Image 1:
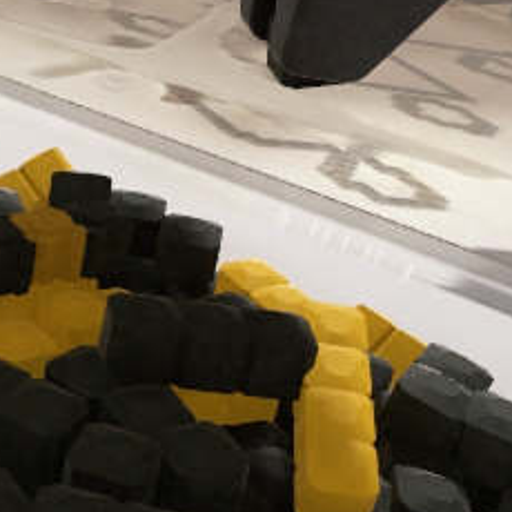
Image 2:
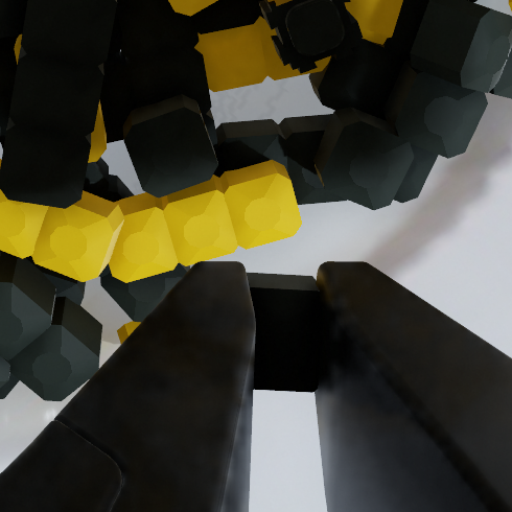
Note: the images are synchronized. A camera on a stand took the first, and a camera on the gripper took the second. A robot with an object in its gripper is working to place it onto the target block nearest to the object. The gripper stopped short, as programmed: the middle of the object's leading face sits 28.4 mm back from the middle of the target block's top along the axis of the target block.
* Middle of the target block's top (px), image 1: [287, 294]
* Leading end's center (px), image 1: [308, 71]
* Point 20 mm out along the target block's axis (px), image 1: [319, 150]
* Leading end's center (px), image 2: [275, 322]
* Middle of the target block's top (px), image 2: [202, 231]
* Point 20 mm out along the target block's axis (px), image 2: [218, 303]
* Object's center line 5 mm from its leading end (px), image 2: [280, 336]
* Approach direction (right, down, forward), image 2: [-0.09, -0.27, 0.96]
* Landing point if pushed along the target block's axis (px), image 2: [241, 216]
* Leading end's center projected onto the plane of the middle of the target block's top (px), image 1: [263, 277]
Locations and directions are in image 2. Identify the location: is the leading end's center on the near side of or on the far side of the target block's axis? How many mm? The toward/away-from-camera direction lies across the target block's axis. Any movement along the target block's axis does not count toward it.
Near side, 1 mm
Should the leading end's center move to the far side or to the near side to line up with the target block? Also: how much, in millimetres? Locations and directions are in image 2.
Far side, 1 mm
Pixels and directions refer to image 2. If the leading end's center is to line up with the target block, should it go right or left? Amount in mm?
Left, 4 mm
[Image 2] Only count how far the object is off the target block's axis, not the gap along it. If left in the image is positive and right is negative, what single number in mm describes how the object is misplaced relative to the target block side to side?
-4 mm
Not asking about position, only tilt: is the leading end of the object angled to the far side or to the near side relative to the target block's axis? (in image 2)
Far side
